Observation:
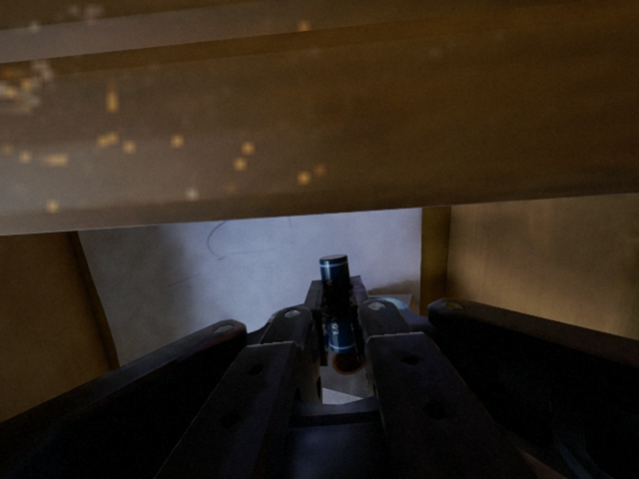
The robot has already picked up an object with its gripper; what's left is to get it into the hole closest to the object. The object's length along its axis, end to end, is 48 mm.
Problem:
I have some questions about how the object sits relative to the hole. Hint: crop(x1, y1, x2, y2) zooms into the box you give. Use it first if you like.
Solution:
crop(260, 230, 430, 400)
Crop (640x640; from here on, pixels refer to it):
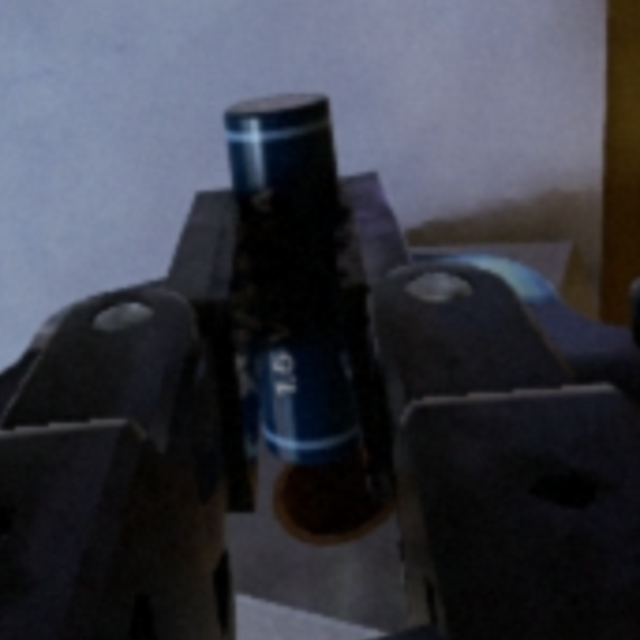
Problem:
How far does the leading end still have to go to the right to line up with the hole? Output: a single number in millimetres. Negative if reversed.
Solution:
0.8
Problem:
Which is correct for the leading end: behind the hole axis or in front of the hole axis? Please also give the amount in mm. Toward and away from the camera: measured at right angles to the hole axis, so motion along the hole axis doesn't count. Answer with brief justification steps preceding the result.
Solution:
Leading end at (315, 441), hole at (338, 482)
Gap along the axis ≈ 9.2 mm
Pushed straight in, it lands at (337, 495)
Its miss has a component of 11.5 px toward the viewer
Scale that way ≈ 5.25 px/mm
Offset = 11.5 / 5.25 = 2.2 mm
So: 2.2 mm in front
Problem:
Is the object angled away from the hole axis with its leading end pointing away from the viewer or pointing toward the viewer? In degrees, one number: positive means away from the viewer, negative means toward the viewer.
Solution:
-5
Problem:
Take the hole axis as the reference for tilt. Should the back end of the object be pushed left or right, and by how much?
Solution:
Left, 14°
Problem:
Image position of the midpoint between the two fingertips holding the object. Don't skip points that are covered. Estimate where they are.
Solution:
(293, 253)
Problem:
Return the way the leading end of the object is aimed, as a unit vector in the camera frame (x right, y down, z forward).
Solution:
[0.13, 0.99, 0.08]
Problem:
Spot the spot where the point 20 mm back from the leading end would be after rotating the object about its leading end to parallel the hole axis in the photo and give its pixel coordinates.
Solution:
(265, 318)
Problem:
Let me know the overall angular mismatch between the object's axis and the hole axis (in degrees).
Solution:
15
